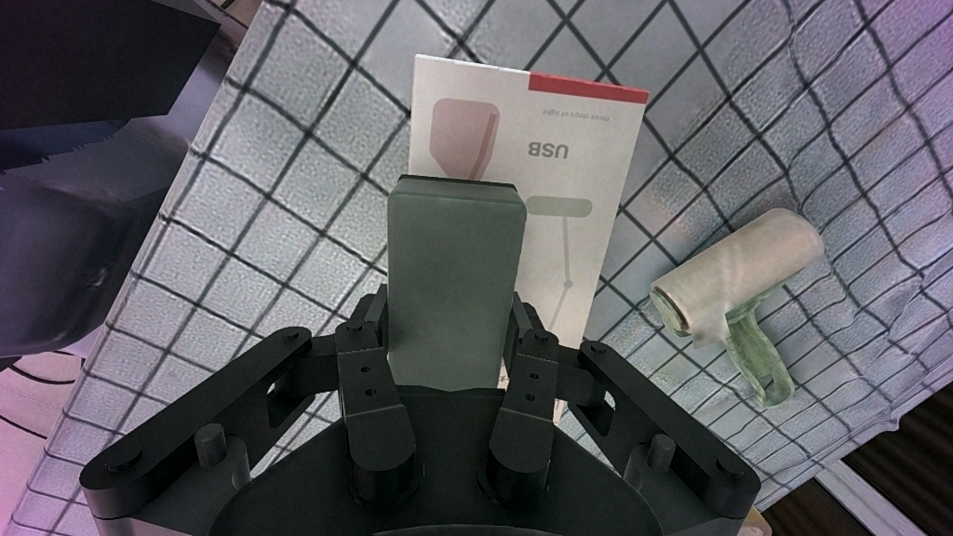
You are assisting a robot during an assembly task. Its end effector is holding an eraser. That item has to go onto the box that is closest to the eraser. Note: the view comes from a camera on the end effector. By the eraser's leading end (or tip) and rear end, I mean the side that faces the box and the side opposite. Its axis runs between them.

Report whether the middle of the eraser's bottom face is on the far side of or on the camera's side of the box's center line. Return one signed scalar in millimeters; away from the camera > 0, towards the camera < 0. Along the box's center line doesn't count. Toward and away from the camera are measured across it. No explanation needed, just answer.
-14
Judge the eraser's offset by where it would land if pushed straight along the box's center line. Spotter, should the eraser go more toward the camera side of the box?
No
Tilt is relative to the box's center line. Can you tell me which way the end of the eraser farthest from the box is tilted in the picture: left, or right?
Left
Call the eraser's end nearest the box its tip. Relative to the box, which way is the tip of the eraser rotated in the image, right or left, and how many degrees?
Right, 5 degrees
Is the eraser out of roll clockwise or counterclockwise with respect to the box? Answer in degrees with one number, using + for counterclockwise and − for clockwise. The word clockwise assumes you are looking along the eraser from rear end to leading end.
0
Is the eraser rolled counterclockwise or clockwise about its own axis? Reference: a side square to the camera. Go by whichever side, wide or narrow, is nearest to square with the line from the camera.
clockwise
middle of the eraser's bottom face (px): (449, 294)
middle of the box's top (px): (503, 295)
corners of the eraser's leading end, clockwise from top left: (399, 173), (516, 183), (485, 384), (397, 380)
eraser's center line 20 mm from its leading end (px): (448, 319)
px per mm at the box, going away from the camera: 1.7
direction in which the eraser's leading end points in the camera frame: [-0.05, -0.45, 0.89]
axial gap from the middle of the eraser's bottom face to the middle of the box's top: 9 mm
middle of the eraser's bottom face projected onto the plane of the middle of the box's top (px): (448, 286)
